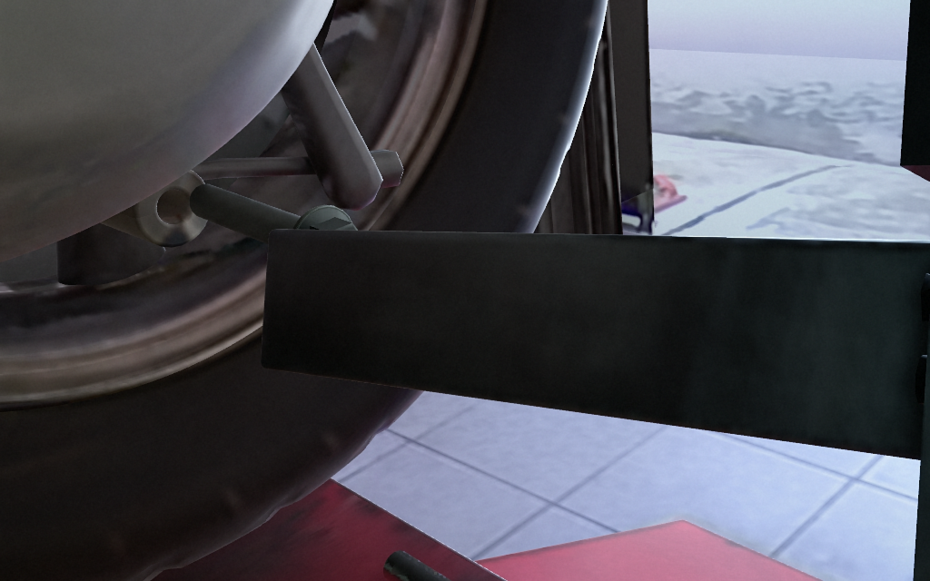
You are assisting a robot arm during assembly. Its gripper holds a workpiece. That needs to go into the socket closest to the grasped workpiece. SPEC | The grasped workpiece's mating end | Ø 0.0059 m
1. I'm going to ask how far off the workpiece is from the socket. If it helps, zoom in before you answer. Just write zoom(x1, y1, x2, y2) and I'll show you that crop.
zoom(80, 110, 280, 310)
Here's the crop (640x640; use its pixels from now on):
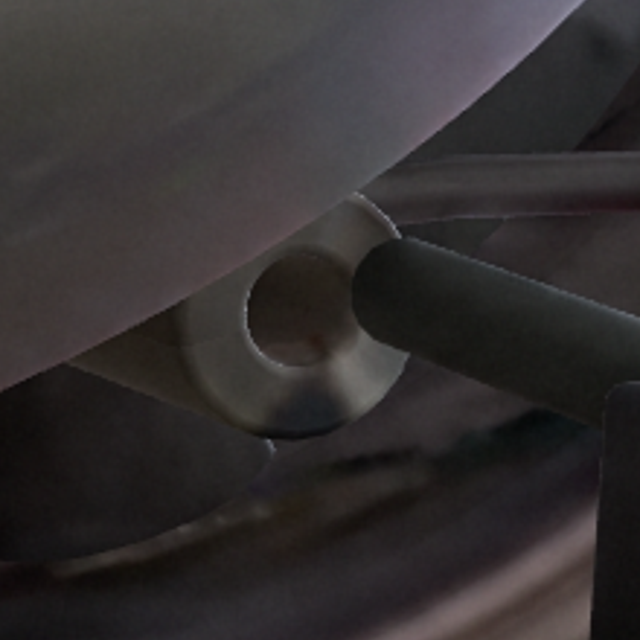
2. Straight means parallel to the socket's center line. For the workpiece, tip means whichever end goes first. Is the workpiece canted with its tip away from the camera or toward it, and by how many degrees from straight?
Tip toward the camera, 3°
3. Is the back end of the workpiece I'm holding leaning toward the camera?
No.
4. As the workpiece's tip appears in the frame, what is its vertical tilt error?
Tip tilted up
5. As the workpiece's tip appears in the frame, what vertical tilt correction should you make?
Tip tilted down
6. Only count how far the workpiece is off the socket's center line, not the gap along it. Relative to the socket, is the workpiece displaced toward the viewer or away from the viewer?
Toward the viewer
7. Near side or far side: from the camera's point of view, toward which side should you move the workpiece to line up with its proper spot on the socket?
Far side
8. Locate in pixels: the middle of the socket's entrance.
(303, 312)
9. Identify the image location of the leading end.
(393, 288)
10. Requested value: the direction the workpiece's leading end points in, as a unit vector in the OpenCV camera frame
[-0.69, -0.26, 0.67]
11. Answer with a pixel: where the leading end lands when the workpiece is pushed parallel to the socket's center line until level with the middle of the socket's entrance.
(295, 259)
